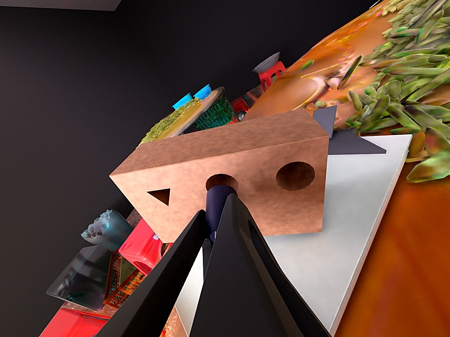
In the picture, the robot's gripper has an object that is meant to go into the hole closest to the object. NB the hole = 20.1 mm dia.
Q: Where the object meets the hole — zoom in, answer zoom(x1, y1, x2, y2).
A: zoom(160, 140, 260, 240)
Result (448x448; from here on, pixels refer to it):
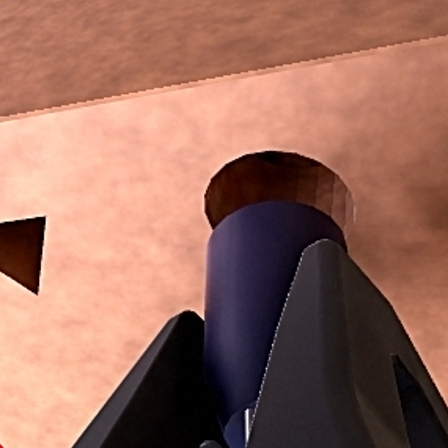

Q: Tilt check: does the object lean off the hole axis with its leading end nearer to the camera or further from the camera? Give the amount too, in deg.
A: 1 degree further

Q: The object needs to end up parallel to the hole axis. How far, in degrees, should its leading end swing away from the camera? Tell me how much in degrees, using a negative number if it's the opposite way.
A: -1

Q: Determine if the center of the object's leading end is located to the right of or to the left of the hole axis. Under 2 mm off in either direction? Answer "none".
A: none

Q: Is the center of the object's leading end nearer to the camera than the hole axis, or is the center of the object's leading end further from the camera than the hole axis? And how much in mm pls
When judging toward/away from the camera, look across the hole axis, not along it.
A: 3.1 mm further

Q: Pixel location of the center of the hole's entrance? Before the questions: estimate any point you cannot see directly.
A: (279, 211)

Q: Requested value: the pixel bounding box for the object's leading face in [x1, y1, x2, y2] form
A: [206, 200, 346, 300]

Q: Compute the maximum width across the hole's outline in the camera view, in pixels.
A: 151

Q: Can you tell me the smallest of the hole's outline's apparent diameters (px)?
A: 112

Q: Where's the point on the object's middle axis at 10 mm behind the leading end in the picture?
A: (280, 313)

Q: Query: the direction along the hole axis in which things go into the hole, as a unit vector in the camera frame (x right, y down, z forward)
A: [0.09, -0.58, 0.81]

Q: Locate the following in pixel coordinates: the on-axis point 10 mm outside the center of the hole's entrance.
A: (270, 265)

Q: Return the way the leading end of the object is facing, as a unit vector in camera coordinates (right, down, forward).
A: [-0.06, -0.59, 0.81]

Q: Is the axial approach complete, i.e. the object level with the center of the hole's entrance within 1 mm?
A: no

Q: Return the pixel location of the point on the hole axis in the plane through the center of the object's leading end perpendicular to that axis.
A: (275, 236)

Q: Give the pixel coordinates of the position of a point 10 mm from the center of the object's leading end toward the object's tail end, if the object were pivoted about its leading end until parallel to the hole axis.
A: (267, 313)

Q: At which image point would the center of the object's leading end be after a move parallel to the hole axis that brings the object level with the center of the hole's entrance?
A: (280, 228)

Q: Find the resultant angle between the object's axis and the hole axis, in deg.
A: 8
